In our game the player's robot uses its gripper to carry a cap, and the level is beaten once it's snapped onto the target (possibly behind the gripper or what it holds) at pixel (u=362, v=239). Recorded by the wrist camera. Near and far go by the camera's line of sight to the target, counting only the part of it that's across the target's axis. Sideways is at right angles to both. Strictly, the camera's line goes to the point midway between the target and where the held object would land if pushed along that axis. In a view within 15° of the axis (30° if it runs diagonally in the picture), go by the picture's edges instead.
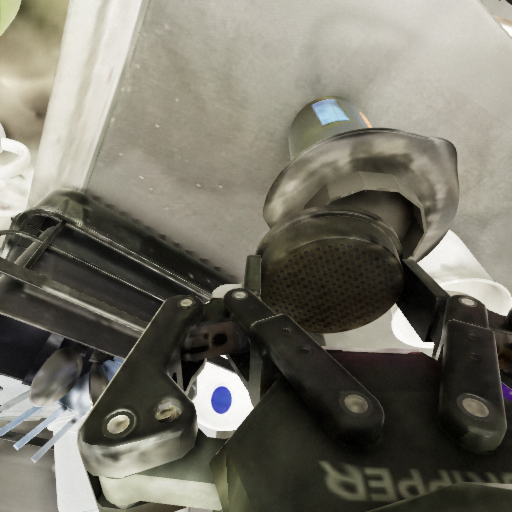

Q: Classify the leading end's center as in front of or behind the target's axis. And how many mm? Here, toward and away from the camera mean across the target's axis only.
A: 1.7 mm behind
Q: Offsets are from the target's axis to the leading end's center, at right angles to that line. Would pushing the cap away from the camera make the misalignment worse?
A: Yes
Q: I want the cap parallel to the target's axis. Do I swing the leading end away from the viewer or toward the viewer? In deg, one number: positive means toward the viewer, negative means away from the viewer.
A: 0
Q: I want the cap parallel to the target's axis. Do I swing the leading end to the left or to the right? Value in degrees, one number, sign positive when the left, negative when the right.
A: 0
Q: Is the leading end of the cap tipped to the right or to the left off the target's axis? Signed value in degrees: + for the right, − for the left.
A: 0
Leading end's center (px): [325, 265]
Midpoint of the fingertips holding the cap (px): [325, 267]
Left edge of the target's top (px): [303, 255]
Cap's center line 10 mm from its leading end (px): [328, 279]
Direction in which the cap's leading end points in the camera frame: [0.02, -0.67, 0.74]
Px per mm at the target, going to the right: 2.0
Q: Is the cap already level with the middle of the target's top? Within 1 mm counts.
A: No
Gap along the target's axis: 10.2 mm
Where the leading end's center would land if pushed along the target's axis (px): [322, 252]
